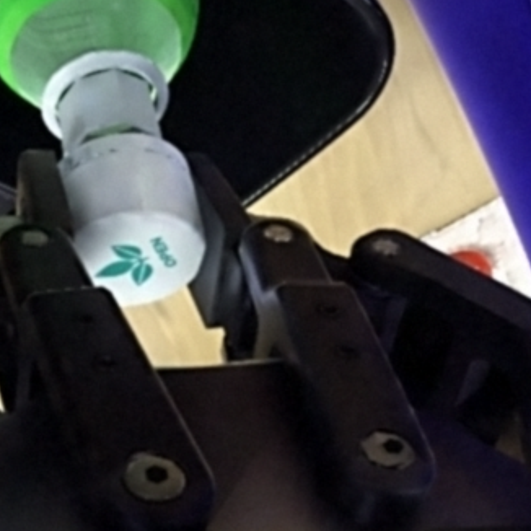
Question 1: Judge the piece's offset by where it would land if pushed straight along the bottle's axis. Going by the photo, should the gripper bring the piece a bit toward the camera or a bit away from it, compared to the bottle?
A bit away from the camera, 11 mm.
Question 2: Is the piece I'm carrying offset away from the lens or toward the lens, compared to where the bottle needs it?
It's offset toward the lens.
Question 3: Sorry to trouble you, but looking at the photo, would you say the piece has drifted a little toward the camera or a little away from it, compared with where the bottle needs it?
toward
